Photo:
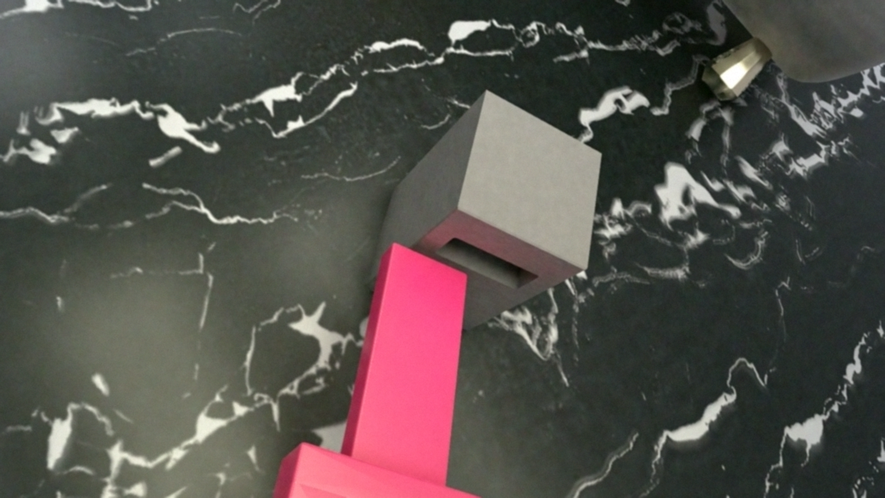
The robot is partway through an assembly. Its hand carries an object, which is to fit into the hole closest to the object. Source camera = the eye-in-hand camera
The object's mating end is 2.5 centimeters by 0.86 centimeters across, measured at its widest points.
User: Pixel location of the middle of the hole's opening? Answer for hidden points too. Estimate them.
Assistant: (486, 264)
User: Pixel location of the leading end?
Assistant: (424, 264)
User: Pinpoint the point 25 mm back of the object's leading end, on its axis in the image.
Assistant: (413, 336)
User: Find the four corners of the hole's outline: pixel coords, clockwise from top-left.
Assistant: (434, 252), (454, 236), (540, 276), (516, 289)
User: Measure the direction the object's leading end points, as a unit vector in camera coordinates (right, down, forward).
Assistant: [0.11, -0.77, 0.63]
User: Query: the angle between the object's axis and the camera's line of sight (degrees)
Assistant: 53
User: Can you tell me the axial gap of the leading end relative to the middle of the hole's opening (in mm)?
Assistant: 4.8
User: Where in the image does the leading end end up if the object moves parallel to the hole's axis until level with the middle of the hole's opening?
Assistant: (428, 251)
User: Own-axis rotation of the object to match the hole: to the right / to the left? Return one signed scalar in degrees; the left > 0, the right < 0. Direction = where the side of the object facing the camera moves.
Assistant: 1
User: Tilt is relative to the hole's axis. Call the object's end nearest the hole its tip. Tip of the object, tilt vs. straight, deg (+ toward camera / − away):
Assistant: -10°
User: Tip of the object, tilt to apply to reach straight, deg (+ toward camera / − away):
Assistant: 10°
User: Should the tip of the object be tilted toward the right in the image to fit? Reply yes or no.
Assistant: yes
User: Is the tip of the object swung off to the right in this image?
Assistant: No.
